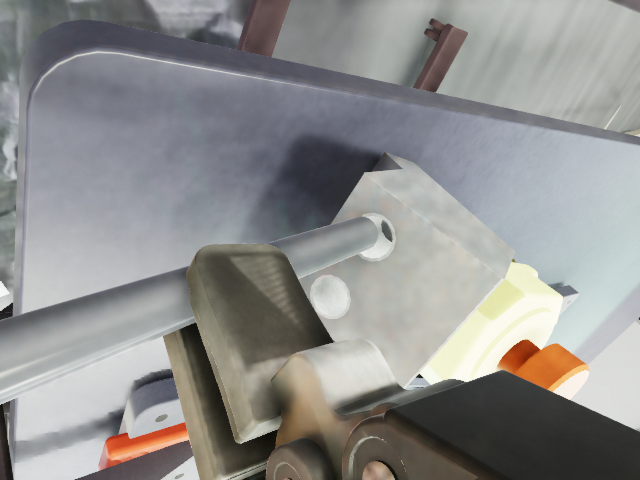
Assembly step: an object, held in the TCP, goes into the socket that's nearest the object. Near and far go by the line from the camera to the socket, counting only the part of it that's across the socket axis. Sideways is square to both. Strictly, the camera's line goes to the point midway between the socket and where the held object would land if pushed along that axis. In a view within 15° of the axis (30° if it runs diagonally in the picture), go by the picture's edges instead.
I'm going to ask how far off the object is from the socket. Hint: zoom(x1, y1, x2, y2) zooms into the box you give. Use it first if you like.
zoom(260, 160, 390, 290)
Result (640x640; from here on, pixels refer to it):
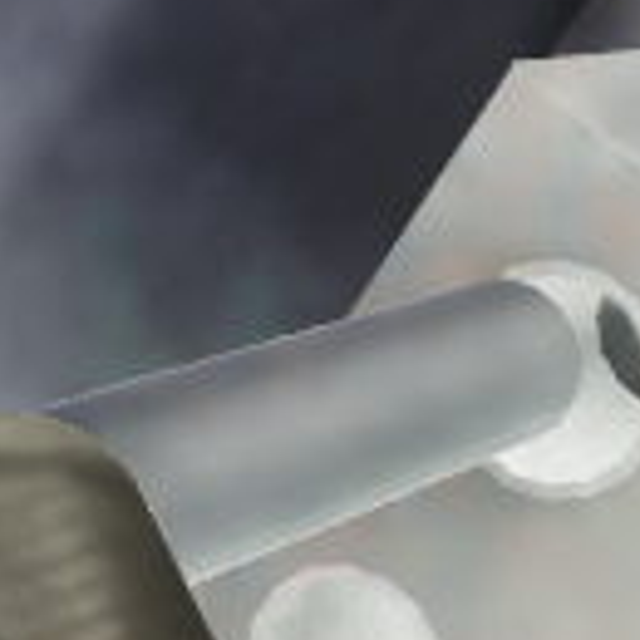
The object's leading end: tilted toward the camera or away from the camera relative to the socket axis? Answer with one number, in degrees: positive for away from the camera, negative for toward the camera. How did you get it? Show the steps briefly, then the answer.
If it were straight, the object would be seen about 23° from end-on
It's seen about 31° from end-on
Its back end leans 31 - 23 = 8° away from the camera, so its leading end points toward the camera
Final answer: -8
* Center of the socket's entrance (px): [553, 381]
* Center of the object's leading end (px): [521, 357]
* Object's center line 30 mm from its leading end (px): [261, 452]
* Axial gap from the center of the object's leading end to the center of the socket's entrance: 5.0 mm
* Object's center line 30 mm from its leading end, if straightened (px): [322, 439]
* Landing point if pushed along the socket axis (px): [547, 346]
